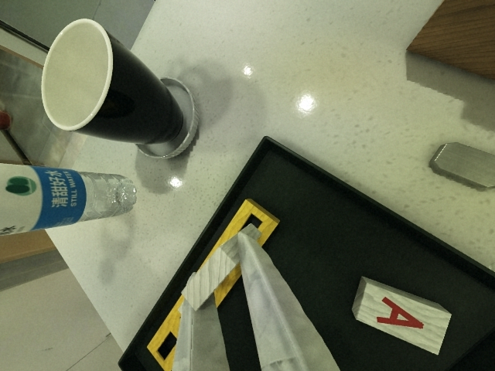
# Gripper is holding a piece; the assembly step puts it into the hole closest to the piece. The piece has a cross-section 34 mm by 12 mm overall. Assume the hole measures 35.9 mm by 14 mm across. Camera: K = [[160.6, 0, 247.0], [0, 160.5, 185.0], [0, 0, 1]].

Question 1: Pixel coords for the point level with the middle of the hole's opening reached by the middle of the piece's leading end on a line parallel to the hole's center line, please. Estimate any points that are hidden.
(253,232)
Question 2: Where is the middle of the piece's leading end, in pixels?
(243,242)
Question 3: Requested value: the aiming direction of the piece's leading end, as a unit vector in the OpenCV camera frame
[0.30, 0.02, 0.95]
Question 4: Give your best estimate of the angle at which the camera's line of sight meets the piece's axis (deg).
26.1°
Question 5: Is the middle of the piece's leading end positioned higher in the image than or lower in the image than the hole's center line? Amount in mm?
Lower, 1 mm
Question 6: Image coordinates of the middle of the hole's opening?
(247,231)
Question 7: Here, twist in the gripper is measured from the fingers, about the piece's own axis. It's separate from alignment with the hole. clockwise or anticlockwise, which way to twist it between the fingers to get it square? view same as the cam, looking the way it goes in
clockwise
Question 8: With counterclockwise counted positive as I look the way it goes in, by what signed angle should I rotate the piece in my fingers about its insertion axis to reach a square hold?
-12.2°
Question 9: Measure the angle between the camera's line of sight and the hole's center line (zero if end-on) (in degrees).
23.0°
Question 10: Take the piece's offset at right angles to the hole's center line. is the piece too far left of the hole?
no
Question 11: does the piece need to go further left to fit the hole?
yes
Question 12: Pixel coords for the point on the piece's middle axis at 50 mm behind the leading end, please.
(212,274)
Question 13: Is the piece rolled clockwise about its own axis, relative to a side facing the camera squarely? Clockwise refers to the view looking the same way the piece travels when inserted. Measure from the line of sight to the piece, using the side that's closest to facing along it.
No
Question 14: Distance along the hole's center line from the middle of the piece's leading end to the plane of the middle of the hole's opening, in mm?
Hard to tell from this far: about 17 to 35 mm. A closer look would settle it.
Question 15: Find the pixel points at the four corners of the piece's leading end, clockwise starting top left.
(251,222), (262,233), (236,262), (226,252)
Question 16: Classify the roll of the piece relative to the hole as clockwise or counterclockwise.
Clockwise
